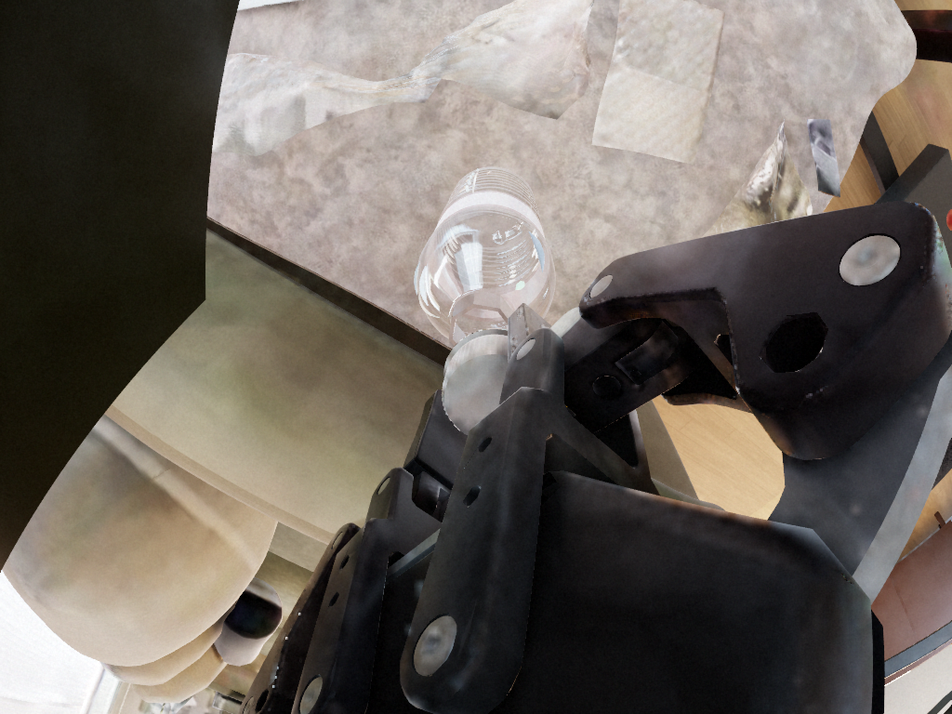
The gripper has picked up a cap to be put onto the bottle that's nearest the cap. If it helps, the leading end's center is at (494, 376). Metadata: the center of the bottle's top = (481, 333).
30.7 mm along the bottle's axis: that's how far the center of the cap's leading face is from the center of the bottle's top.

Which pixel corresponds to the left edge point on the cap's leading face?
(443, 373)
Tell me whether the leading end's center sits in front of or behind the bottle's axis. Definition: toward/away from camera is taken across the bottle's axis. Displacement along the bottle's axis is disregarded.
In front
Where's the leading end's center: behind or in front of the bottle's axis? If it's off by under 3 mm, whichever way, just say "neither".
In front
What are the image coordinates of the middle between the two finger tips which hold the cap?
(497, 374)
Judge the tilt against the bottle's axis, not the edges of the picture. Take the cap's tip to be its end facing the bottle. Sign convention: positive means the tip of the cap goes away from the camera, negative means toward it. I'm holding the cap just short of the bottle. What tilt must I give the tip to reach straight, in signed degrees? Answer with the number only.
-12
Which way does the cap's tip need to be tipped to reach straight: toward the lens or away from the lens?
Toward the lens, by 12°.
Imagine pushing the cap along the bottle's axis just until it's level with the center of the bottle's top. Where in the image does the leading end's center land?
(496, 325)
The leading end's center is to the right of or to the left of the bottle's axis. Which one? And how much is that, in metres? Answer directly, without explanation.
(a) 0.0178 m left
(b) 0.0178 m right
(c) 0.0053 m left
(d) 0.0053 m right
d
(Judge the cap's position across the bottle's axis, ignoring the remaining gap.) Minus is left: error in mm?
5.3 mm
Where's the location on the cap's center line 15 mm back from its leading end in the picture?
(494, 399)
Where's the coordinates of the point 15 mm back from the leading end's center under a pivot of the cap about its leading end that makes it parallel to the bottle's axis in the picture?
(493, 409)
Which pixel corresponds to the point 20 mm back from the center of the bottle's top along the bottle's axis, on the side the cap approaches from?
(478, 365)
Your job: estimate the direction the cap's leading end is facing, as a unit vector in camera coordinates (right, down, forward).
[0.05, -0.37, 0.93]
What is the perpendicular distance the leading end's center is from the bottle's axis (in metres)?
0.0065 m
